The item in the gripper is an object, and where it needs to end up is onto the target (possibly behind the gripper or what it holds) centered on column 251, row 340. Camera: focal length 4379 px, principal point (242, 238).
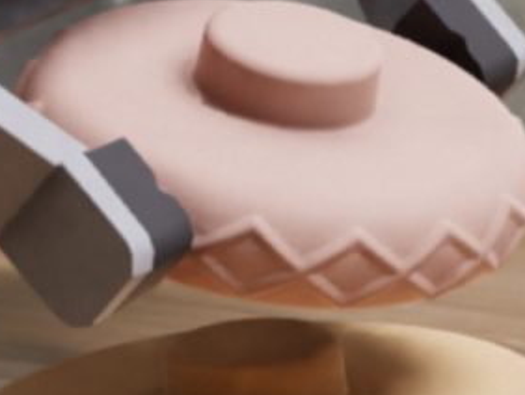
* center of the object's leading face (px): (264, 199)
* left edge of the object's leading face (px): (23, 166)
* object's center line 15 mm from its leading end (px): (282, 106)
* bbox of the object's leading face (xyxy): [24, 91, 502, 317]
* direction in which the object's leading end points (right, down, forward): [-0.17, 0.88, 0.44]
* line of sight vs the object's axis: 64 degrees
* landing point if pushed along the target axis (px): (274, 328)
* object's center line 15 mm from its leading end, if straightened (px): (256, 98)
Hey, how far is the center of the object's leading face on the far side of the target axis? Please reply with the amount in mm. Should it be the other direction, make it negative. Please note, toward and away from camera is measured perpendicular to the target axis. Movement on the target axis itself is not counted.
5
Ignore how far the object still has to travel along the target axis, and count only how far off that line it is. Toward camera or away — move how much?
5 mm toward the camera.
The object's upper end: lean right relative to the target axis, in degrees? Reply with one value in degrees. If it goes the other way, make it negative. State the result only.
14
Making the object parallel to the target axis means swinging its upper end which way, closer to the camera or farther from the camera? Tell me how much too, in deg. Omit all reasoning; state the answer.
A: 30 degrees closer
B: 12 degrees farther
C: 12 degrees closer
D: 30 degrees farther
B
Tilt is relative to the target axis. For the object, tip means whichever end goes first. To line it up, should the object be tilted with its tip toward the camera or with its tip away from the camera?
Tilt it 12° with its tip toward the camera.
